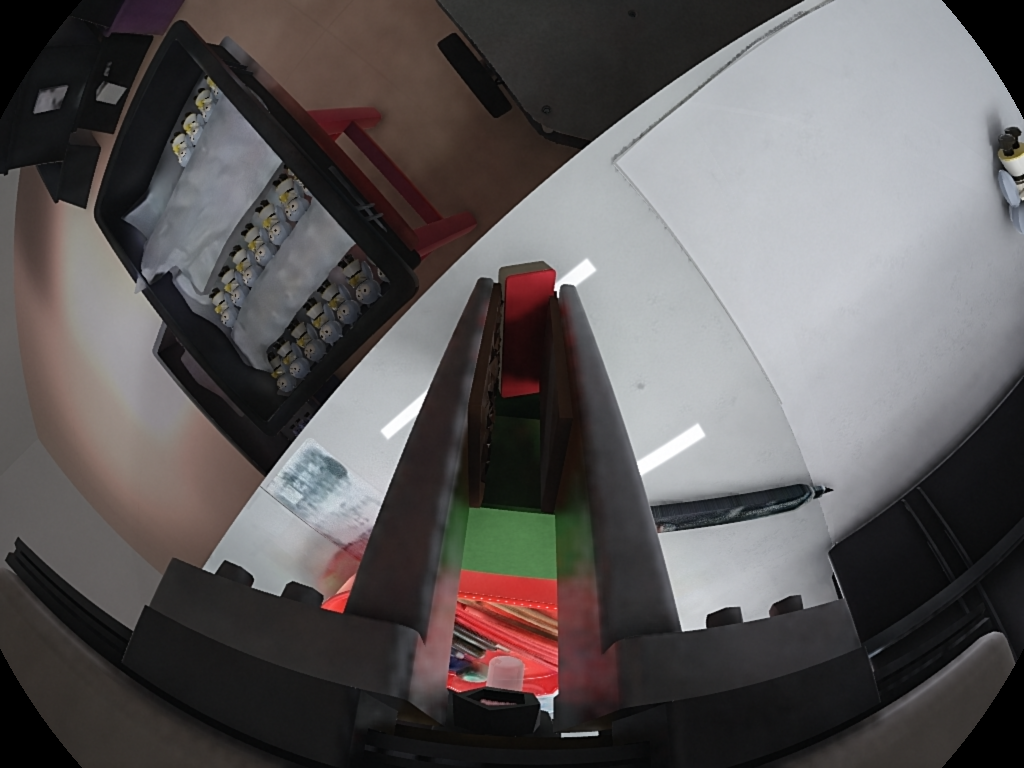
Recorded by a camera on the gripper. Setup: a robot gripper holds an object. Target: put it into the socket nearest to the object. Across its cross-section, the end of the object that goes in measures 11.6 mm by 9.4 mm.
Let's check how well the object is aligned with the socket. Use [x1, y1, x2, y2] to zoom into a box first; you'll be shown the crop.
[440, 190, 690, 440]
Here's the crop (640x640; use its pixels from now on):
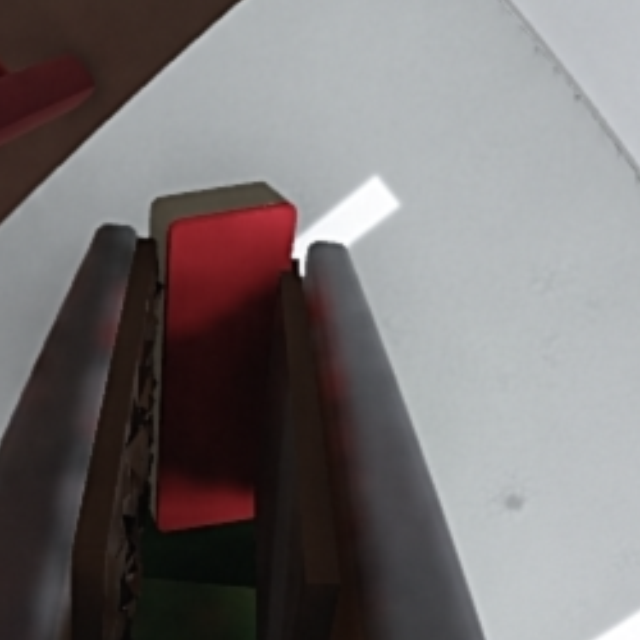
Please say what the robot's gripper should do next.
Turn the object 19 degrees clockwise, as seen from its rear end. Then slide it straight in.
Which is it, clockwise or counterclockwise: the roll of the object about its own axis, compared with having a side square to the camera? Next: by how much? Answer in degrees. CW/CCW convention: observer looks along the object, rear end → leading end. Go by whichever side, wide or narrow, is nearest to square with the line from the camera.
16 degrees counterclockwise
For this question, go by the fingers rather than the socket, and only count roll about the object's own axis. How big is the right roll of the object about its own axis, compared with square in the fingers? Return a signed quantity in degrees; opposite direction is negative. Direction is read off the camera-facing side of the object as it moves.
15
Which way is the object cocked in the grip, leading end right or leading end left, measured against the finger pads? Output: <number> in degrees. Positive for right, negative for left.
1
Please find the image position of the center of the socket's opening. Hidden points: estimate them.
(197, 546)
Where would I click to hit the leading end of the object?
(198, 505)
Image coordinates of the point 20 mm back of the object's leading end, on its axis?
(209, 331)
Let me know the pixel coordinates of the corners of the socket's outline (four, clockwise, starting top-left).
(133, 507), (271, 519), (267, 589), (115, 574)
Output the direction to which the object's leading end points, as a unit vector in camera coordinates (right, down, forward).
[-0.05, 0.85, 0.52]
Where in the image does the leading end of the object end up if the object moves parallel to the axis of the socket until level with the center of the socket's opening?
(195, 545)
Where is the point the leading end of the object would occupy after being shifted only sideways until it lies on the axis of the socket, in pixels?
(199, 506)
